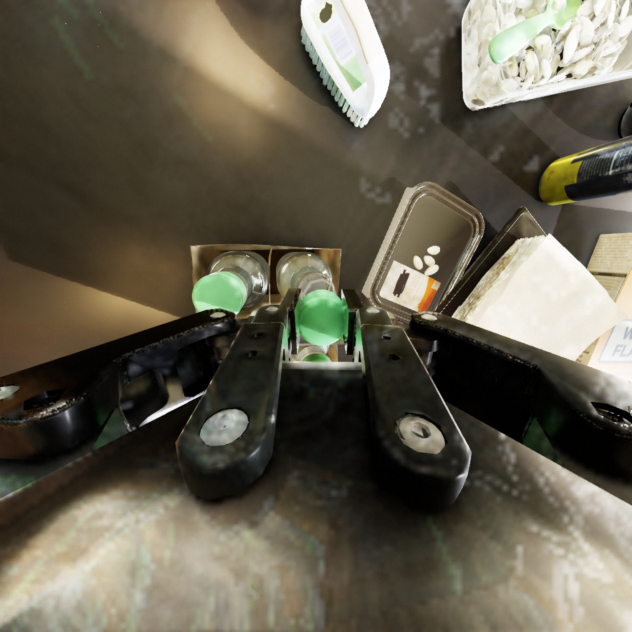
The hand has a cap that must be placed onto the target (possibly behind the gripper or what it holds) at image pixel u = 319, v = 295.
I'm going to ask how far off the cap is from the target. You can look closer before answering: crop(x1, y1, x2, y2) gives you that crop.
crop(270, 260, 370, 360)
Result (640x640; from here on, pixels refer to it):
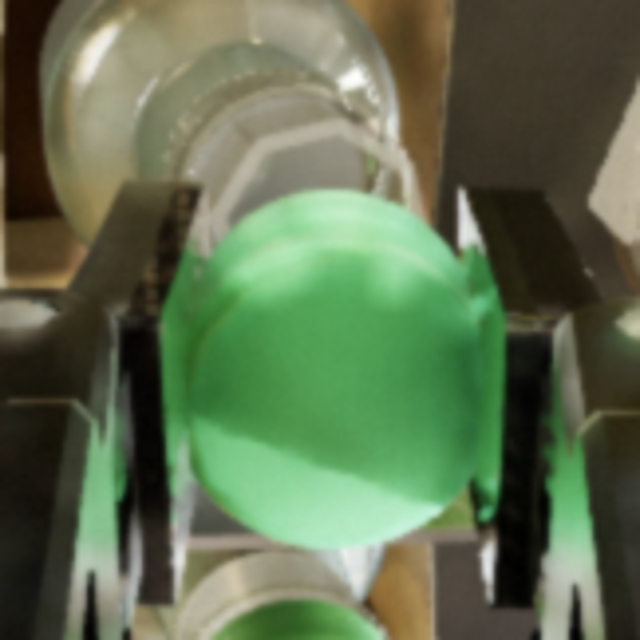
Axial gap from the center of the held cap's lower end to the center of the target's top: 5.2 mm
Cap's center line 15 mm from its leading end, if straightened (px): (369, 376)
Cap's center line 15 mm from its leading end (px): (332, 392)
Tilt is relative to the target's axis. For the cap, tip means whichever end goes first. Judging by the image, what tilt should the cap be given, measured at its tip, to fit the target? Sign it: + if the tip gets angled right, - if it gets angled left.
-10.9°
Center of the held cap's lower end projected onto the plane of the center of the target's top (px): (319, 313)
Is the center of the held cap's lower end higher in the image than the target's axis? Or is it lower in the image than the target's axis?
Lower
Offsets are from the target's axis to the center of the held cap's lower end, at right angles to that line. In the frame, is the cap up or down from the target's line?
It's down from the line in the frame.
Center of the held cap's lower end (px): (330, 327)
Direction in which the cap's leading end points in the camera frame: [0.01, -0.36, 0.93]
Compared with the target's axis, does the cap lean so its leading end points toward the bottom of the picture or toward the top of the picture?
Up
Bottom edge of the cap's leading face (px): (329, 457)
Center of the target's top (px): (321, 230)
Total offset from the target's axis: 7.7 mm
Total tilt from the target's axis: 12.0°
